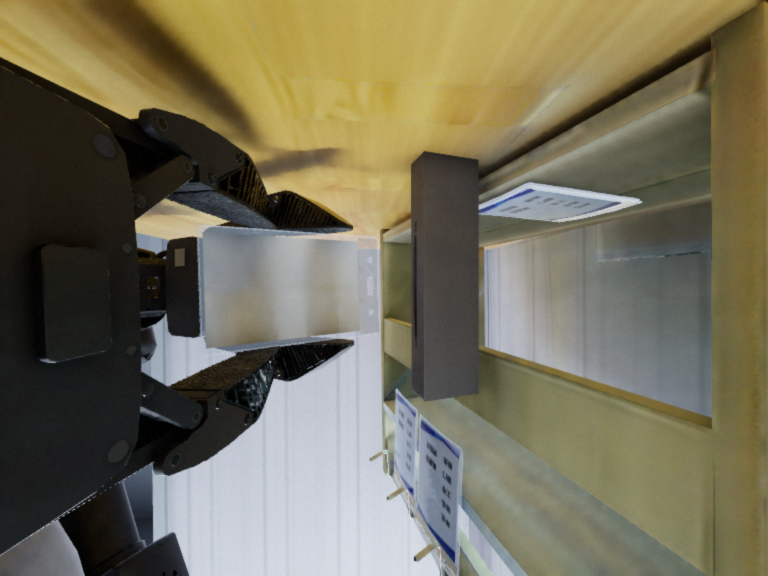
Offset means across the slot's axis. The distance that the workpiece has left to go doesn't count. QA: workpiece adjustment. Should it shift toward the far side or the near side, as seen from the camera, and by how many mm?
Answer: Near side, 21.5 mm

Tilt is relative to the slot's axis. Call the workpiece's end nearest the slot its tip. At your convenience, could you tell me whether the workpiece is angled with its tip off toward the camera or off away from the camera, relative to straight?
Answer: Away

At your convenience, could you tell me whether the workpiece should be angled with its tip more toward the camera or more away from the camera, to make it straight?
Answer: Toward
